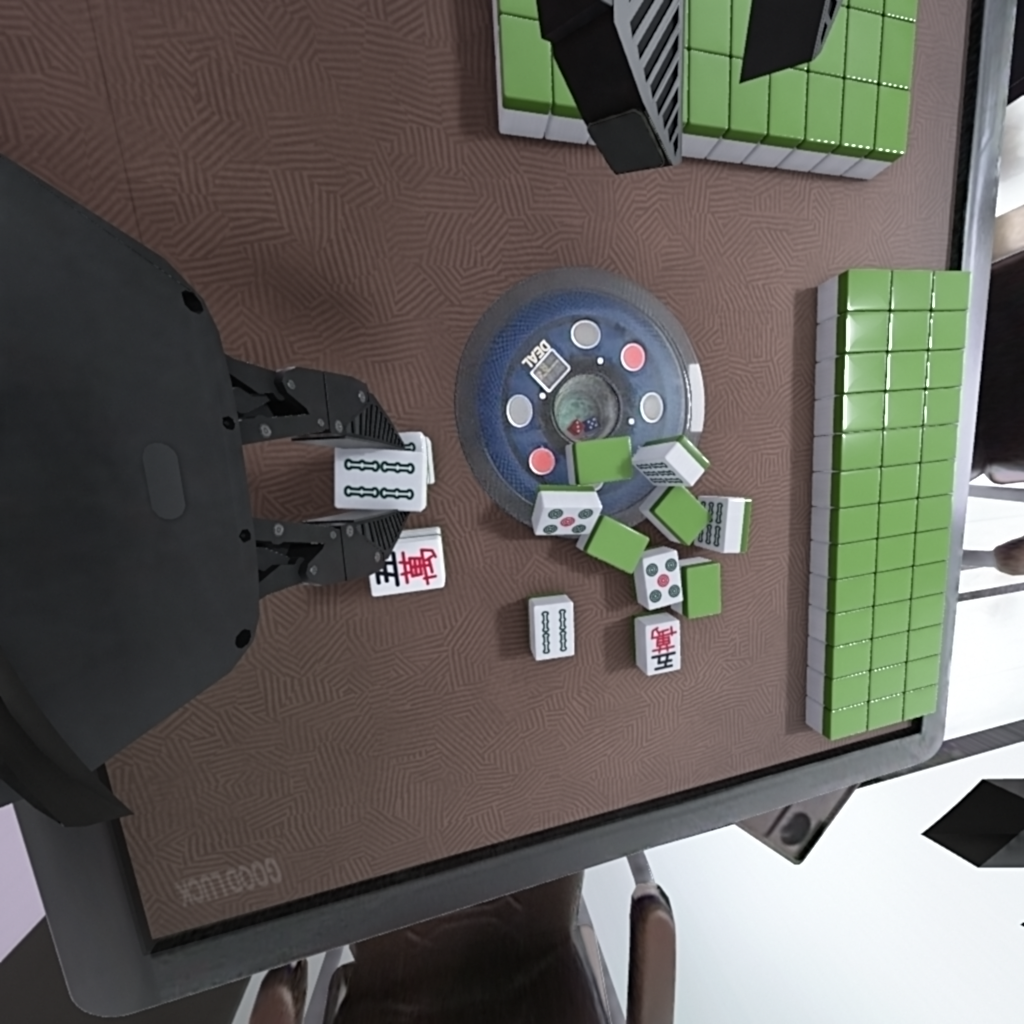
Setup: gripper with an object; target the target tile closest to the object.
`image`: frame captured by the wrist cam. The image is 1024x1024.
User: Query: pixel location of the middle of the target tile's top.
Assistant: (386, 460)
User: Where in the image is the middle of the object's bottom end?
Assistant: (389, 479)
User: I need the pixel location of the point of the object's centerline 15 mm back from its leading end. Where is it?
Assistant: (383, 479)
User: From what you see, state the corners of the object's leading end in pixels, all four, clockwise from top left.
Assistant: (348, 449), (428, 455), (426, 508), (348, 504)
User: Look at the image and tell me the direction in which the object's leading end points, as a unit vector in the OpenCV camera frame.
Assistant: [-0.17, -0.10, 0.98]
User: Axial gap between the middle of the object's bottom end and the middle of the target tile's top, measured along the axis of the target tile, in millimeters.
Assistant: Unclear from nearly end-on: about 0 to 15 mm. A side view would help.
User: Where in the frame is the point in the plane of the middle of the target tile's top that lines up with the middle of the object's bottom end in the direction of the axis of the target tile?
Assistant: (389, 479)
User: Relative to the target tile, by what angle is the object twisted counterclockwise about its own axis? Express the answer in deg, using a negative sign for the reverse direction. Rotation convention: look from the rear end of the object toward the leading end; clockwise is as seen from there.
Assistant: -7
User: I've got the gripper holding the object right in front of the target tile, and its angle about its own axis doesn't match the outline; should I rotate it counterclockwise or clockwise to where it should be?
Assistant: Rotate it 7° counterclockwise.
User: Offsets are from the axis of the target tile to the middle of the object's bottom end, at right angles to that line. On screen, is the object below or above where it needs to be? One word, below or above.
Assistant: below
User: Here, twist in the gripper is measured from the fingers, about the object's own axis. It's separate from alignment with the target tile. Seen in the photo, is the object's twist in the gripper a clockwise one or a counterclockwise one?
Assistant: It's a clockwise twist.
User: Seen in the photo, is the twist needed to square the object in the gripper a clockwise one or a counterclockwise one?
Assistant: It's a counterclockwise twist.
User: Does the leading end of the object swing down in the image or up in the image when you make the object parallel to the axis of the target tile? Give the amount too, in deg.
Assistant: 0°
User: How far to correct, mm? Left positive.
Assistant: 1.7 mm
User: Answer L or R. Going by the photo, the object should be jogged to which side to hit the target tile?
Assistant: L
